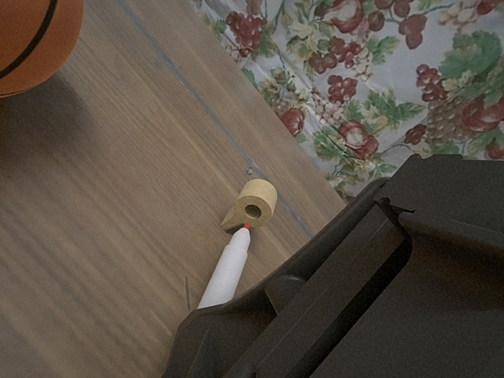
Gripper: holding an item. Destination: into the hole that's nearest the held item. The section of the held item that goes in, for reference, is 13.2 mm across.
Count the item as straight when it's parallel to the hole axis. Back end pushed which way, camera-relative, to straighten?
Toward the camera.

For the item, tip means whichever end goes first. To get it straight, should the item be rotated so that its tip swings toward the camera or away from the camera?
Away from the camera

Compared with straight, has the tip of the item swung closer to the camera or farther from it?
closer

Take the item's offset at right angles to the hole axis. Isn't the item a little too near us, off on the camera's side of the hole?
No
